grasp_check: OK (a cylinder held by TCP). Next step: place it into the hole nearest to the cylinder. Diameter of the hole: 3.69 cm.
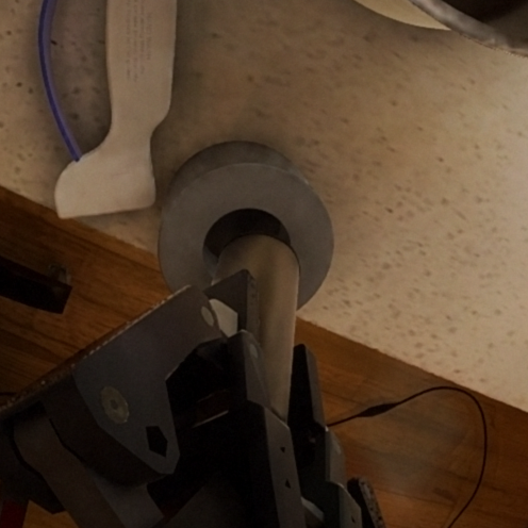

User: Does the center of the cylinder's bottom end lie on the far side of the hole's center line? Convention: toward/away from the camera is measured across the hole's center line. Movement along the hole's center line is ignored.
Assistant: yes
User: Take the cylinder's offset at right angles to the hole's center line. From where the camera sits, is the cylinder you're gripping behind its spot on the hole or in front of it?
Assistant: Behind
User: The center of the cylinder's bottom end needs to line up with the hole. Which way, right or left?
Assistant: left
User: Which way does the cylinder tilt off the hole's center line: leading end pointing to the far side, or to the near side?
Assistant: near side
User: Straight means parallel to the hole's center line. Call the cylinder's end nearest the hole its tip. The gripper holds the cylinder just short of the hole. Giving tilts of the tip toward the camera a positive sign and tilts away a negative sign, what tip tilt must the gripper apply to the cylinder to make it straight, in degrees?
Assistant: -8.7°
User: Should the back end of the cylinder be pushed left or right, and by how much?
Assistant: Right, 15.4°
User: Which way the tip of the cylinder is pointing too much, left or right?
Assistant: It points too much to the right.
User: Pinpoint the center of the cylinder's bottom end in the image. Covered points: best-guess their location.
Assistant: (258, 266)
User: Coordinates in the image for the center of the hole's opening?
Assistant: (247, 250)
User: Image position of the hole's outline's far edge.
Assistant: (258, 289)
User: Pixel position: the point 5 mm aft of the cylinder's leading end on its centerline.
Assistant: (257, 273)
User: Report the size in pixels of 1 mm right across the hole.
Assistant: 2.4
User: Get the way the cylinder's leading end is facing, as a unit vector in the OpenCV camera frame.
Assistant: [0.07, -0.58, 0.81]
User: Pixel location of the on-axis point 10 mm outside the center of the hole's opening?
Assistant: (249, 260)
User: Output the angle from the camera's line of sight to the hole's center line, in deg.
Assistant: 23.0°
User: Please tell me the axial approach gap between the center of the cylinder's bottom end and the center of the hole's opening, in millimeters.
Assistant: 11 mm
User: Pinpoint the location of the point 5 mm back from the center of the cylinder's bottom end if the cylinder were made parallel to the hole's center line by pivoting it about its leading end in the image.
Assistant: (260, 271)
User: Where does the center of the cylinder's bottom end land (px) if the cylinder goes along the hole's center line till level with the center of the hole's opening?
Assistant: (255, 255)
